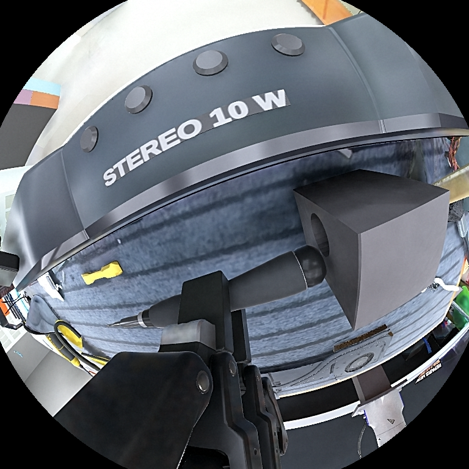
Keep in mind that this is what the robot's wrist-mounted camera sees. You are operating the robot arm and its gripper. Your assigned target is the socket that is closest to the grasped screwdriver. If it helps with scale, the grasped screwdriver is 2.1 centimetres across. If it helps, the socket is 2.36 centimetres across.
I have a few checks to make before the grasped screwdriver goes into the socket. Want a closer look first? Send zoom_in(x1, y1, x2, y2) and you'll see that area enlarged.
zoom_in(200, 180, 360, 340)
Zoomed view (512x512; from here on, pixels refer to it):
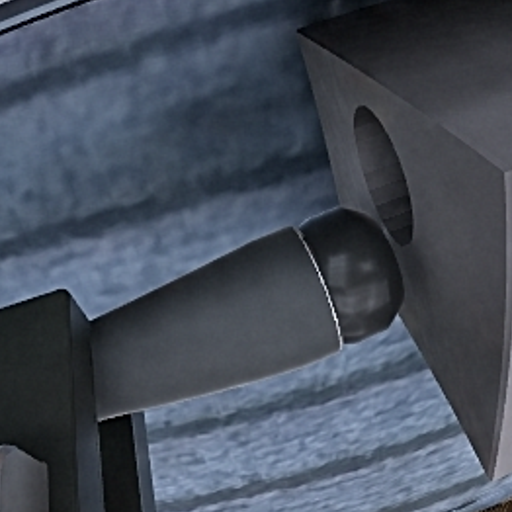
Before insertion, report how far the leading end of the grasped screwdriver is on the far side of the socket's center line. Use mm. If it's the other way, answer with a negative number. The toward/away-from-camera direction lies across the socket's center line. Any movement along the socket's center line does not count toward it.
-1.2
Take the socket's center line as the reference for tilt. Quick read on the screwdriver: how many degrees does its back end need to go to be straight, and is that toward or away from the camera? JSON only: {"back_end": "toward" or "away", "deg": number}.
{"back_end": "away", "deg": 3}
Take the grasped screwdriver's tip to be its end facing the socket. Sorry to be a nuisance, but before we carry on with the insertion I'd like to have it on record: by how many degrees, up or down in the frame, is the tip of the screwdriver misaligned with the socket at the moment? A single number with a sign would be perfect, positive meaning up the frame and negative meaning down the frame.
+4°
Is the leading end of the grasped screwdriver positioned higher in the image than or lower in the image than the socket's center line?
Lower
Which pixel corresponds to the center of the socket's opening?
[382, 176]
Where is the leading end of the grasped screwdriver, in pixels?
[389, 255]
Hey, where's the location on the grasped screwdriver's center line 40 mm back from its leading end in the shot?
[151, 352]
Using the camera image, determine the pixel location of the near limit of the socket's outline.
[400, 163]
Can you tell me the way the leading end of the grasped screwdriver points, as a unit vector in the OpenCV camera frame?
[0.92, -0.38, -0.12]
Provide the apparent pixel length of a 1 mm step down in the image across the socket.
6.3
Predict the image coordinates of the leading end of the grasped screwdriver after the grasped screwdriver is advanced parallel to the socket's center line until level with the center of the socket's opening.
[407, 248]
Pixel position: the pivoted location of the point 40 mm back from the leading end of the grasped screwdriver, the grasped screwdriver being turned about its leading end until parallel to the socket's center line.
[147, 333]
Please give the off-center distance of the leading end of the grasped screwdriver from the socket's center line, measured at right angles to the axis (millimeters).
12.2 mm
